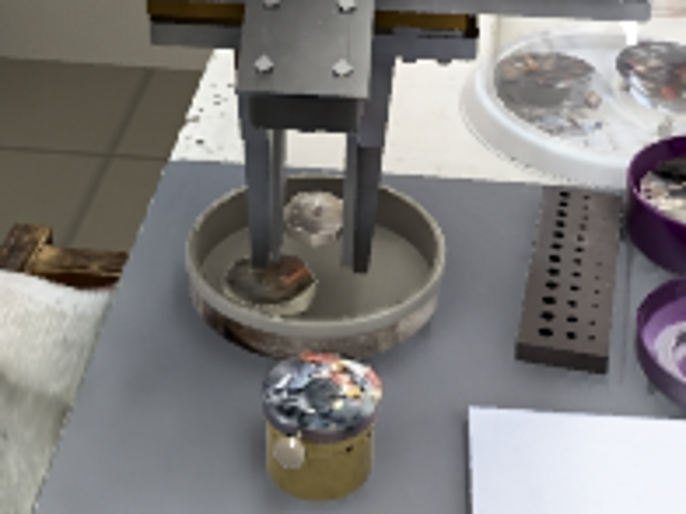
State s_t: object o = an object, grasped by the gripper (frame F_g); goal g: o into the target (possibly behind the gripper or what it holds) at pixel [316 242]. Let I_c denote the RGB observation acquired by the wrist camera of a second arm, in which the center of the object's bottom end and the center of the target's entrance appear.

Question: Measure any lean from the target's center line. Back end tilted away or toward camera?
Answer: toward
